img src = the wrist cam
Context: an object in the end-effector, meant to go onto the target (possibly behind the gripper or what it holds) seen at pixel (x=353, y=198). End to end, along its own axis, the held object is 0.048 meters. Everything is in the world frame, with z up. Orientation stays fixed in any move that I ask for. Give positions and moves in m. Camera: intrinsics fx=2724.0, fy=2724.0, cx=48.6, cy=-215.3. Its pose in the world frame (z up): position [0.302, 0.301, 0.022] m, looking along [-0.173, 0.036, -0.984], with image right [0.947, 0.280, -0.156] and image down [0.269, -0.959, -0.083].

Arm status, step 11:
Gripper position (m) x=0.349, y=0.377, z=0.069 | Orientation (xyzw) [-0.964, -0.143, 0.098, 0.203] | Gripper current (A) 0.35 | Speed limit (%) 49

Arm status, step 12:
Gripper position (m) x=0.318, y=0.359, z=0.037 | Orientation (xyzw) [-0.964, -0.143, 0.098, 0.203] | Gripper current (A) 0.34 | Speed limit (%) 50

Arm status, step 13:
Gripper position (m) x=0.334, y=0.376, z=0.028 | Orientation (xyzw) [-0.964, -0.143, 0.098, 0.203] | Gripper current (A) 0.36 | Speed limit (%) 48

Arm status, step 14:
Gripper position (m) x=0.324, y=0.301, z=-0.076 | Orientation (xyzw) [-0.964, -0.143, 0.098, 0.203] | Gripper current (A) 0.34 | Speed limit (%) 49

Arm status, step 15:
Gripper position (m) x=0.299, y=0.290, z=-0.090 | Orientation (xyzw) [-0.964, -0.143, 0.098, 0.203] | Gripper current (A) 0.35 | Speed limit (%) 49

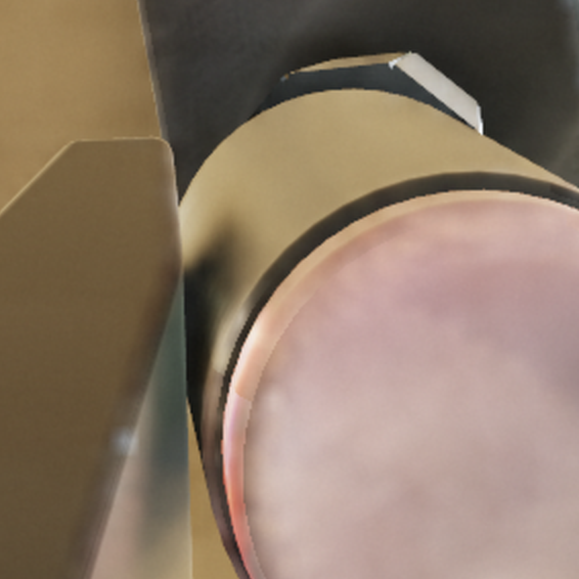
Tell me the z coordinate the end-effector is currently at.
-0.090 m
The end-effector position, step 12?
x=0.318, y=0.359, z=0.037
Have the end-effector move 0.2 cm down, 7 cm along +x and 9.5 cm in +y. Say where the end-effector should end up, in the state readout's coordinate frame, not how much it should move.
x=0.369, y=0.385, z=-0.092
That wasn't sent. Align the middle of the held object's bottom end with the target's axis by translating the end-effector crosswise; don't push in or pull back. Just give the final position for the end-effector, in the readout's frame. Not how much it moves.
x=0.298, y=0.293, z=-0.090
